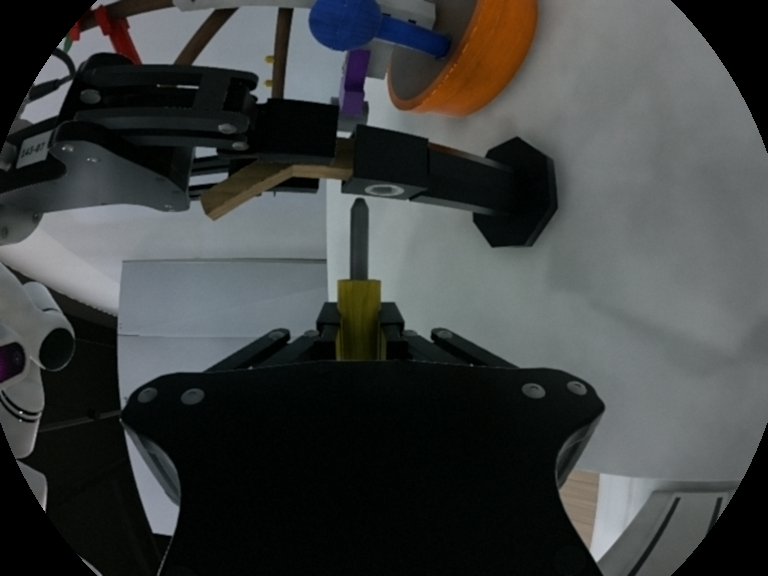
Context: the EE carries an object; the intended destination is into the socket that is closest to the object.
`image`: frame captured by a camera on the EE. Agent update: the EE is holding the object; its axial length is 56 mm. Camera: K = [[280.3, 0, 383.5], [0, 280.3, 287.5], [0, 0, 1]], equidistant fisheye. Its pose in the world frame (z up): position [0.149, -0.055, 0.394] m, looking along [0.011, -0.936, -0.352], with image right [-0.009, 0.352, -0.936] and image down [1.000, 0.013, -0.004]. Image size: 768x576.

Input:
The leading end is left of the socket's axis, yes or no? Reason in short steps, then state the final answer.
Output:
Leading end at [359, 198], socket at [384, 190]
Gap along the axis ≈ 4.1 mm
Pushed straight in, it lands at [360, 186]
Its miss has a component of 24.1 px left
Scale that way ≈ 2.84 px/mm
Offset = 24.1 / 2.84 = 8.5 mm
So: yes

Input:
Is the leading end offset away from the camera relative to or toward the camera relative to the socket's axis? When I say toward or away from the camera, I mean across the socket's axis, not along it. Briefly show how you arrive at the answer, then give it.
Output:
Leading end at [359, 198], socket at [384, 190]
Gap along the axis ≈ 4.1 mm
Pushed straight in, it lands at [360, 186]
Its miss has a component of 2.9 px toward the camera
Scale that way ≈ 0.81 px/mm
Offset = 2.9 / 0.81 = 3.6 mm
So: toward

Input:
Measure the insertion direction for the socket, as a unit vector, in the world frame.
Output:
[-1.00, 0.05, 0.00]

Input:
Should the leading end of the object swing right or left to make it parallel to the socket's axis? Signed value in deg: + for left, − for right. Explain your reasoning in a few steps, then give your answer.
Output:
Leading end at [359, 198]
50 mm back along its center line: [359, 342]
If it were straight, that would be at [356, 342]
The difference has a component of 2.6 px right
At about 2.86 px/mm, that's 2.6 / 2.86 = 0.9 mm
Its rear end leans asin(0.9 / 50) = 1° that way, so its leading end points left
So: -1

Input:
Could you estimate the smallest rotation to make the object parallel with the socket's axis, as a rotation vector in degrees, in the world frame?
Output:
[0, -1, 1]

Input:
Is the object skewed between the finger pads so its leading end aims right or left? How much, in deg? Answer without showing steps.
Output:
0 degrees

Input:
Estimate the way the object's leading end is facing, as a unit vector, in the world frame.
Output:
[-1.00, 0.06, 0.02]
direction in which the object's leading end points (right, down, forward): [0.01, -1.00, -0.08]
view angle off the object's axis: 76 degrees
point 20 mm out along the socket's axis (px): [382, 245]
